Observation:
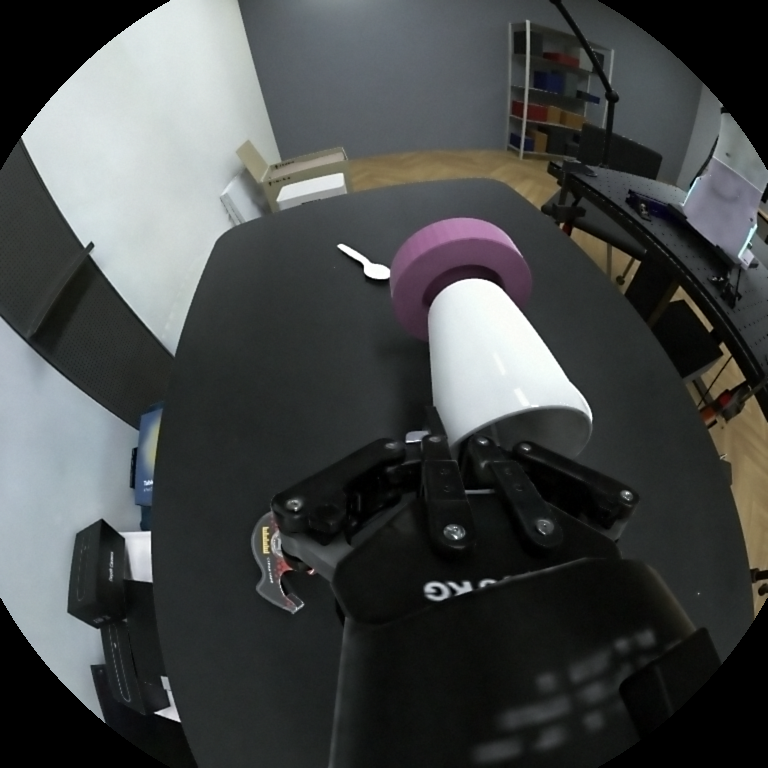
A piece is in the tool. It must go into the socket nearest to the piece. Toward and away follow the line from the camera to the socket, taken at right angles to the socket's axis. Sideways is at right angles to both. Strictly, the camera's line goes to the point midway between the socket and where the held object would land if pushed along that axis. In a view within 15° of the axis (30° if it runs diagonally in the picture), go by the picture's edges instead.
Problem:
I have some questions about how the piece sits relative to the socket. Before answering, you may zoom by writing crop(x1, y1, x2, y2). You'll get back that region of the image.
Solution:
crop(270, 190, 580, 500)
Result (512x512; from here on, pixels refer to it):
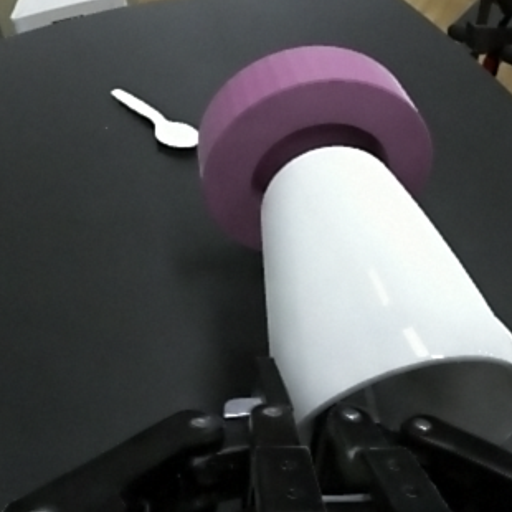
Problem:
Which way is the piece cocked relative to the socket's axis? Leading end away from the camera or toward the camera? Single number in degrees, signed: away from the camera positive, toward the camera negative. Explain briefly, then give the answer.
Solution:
Leading end at (330, 208)
50 mm back along its center line: (356, 276)
If it were straight, that would be at (356, 292)
The difference has a component of 13.6 px toward the camera
At about 1.29 px/mm, that's 13.6 / 1.29 = 10.5 mm
Its rear end leans asin(10.5 / 50) = 12° that way, so its leading end points away from the camera
Answer: 12
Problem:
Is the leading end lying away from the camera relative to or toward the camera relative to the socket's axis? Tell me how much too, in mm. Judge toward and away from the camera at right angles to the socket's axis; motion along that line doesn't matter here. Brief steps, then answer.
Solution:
Leading end at (330, 208), socket at (321, 181)
Gap along the axis ≈ 29.4 mm
Pushed straight in, it lands at (316, 168)
Its miss has a component of 13.8 px toward the camera
Scale that way ≈ 1.34 px/mm
Offset = 13.8 / 1.34 = 10.3 mm
Answer: 10.3 mm toward
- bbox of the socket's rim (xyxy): [250, 123, 389, 229]
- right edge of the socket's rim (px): (389, 159)
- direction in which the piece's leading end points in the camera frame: [-0.01, -0.72, 0.69]
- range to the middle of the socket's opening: 27.5 cm
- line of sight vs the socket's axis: 45 degrees
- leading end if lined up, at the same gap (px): (335, 220)
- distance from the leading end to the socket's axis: 10.3 mm
